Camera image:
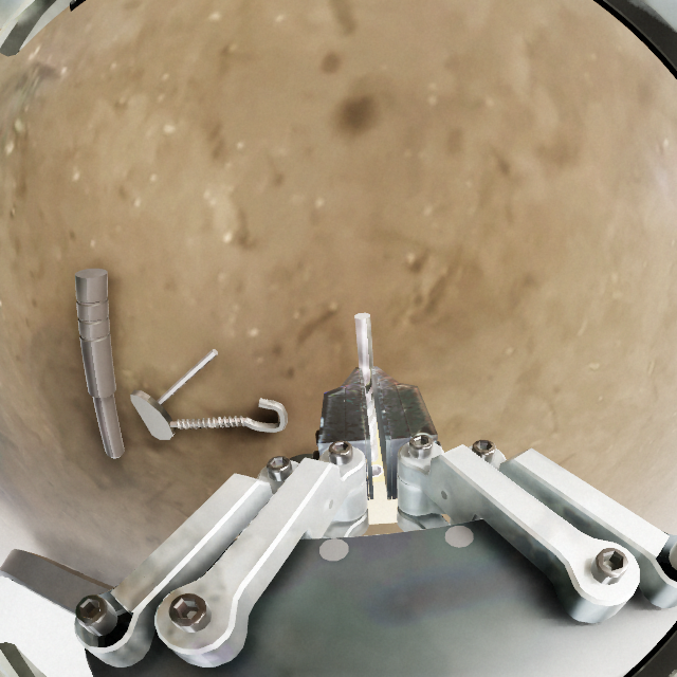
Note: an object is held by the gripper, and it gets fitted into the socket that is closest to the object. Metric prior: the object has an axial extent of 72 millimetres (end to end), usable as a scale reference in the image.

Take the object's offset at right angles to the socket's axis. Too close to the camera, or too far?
Too close.
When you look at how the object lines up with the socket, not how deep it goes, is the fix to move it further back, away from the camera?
Yes
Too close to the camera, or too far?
Too close.
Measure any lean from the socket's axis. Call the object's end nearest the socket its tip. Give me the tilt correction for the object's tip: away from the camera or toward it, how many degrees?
Toward the camera, 3°
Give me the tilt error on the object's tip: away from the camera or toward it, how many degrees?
Away from the camera, 3°
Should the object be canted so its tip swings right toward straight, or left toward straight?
Right
